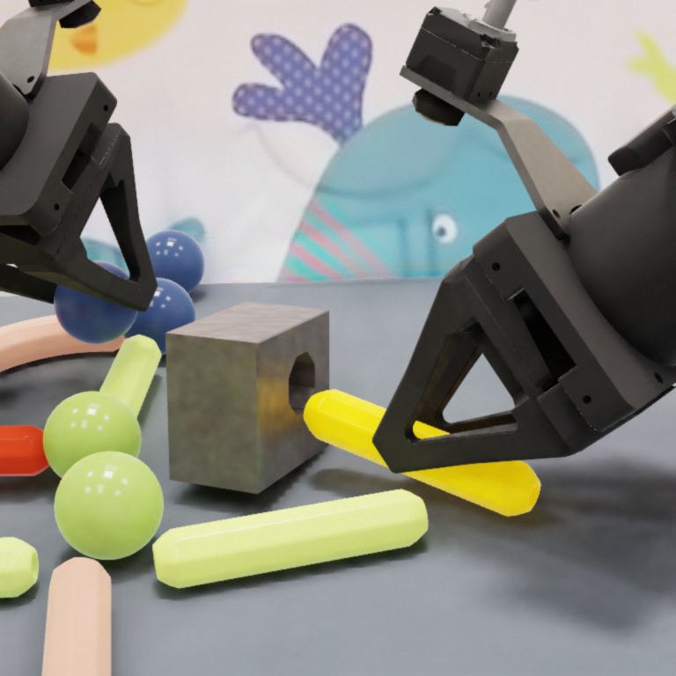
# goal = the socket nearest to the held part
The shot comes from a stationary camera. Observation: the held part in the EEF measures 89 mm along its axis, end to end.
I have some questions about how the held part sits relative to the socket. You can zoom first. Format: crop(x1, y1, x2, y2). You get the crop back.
crop(240, 330, 440, 530)
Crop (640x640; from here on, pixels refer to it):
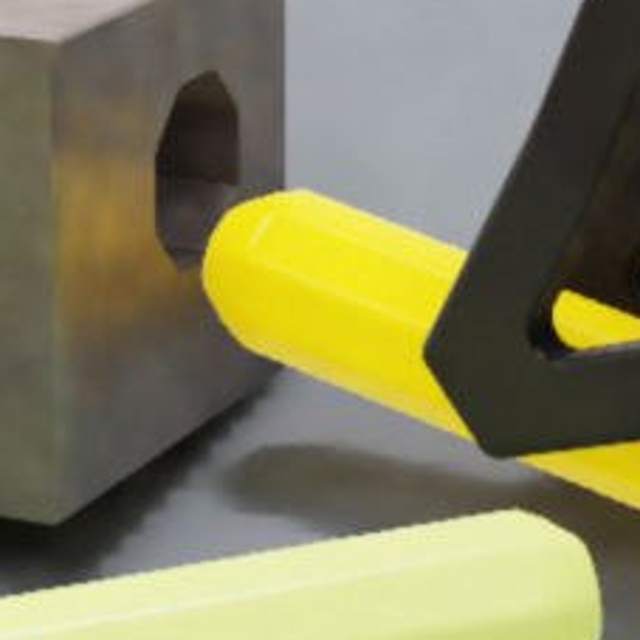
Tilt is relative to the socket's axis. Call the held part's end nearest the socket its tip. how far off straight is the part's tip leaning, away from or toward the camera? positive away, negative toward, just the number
+3°
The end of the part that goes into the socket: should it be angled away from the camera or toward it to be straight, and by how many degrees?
Toward the camera, 3°
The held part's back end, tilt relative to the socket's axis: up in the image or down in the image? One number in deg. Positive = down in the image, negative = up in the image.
13
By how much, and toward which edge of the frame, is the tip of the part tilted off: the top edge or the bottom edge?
13° toward the top edge
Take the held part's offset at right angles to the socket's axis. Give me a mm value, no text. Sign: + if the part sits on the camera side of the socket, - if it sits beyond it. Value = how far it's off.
-1.7
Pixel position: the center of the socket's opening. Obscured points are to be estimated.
(197,170)
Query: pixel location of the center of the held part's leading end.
(228,249)
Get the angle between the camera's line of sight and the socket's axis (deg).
65 deg
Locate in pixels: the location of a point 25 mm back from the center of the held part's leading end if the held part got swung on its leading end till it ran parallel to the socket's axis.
(432,276)
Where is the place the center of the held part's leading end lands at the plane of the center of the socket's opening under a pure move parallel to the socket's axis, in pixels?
(194,245)
